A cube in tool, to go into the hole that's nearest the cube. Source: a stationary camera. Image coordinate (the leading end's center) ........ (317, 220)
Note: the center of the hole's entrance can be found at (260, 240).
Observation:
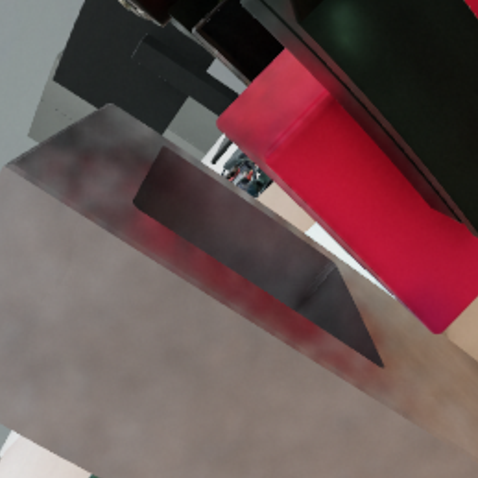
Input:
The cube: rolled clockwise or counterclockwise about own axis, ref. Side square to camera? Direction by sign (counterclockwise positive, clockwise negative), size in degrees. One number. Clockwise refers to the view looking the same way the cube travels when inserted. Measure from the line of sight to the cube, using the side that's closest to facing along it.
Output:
26
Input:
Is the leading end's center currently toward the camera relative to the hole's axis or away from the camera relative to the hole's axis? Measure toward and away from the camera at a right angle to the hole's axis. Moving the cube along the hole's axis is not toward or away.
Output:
Away
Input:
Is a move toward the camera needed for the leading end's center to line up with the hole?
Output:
Yes
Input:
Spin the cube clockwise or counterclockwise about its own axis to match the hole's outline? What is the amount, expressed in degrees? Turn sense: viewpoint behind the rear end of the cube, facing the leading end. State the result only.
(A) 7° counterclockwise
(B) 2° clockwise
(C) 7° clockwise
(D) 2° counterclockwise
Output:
C
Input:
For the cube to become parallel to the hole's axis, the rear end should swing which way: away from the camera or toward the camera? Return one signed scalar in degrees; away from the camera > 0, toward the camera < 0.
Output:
-10
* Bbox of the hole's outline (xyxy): [130, 144, 386, 371]
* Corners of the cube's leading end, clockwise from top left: (211, 123), (262, 160), (439, 341), (347, 254)
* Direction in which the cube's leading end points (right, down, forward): [-0.68, 0.71, 0.18]
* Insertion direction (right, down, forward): [-0.58, 0.74, 0.34]
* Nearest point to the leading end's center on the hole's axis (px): (290, 201)
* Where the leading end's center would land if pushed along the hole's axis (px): (287, 258)
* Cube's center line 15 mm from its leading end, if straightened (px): (362, 163)
